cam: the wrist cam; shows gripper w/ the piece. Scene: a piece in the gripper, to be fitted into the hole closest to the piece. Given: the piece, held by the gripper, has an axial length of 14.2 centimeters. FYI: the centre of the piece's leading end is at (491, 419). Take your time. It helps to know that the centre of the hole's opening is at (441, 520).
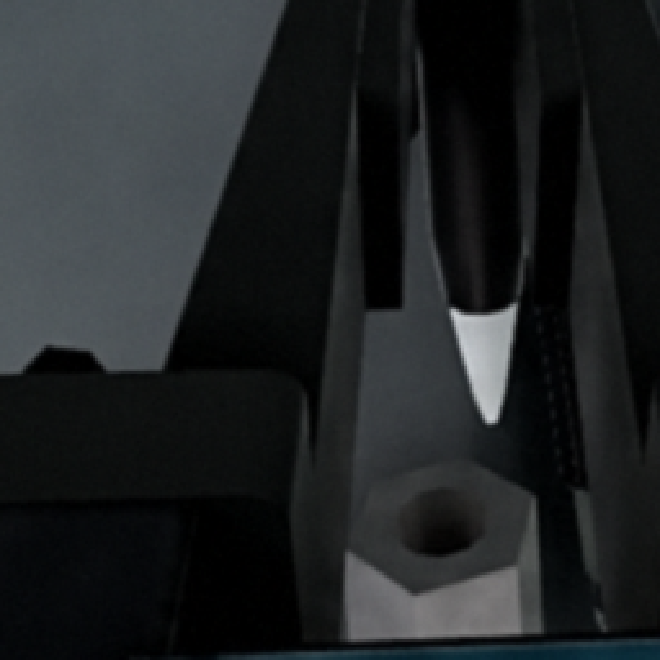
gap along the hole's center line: 17 mm
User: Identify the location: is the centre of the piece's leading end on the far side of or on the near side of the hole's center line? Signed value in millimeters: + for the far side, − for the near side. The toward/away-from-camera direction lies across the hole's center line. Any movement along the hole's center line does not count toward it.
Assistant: -7
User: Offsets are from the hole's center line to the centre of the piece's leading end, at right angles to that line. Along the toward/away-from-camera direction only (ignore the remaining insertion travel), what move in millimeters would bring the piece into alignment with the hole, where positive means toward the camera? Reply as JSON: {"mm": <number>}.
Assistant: {"mm": -7}
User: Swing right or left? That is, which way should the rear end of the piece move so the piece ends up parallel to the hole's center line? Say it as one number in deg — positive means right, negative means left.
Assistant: 1
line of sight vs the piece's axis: 56 degrees
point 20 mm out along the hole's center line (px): (432, 365)
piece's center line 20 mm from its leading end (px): (480, 252)
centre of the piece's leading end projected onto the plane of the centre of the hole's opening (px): (498, 559)
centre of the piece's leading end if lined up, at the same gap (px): (433, 387)
